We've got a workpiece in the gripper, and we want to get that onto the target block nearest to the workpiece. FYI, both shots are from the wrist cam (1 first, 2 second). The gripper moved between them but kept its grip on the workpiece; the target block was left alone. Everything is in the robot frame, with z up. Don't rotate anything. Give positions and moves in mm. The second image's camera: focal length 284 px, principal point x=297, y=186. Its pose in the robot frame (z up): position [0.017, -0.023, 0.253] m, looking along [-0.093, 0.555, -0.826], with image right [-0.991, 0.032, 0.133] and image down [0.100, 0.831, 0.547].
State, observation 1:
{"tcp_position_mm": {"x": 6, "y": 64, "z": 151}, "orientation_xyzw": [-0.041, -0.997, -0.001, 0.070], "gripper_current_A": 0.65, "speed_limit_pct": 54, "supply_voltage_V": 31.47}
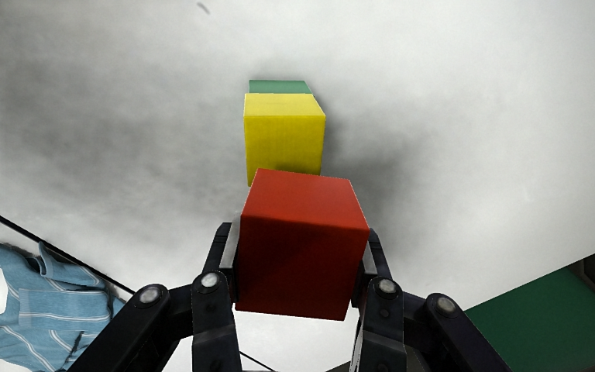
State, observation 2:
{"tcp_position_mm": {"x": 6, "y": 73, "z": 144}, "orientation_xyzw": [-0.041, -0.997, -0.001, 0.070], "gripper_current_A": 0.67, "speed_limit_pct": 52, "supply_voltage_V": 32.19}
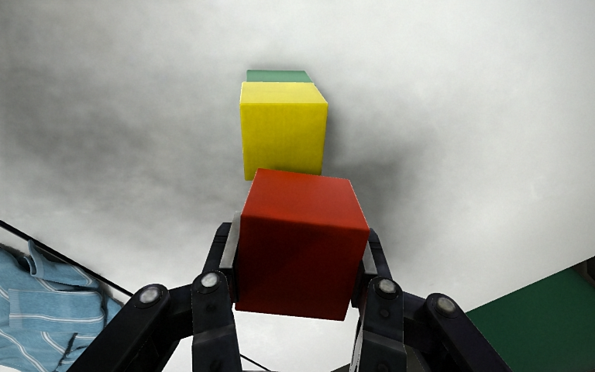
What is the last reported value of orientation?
[-0.041, -0.997, -0.001, 0.070]

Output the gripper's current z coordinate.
144

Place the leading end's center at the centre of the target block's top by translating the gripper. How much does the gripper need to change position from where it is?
{"x": 3, "y": -28, "z": -30}
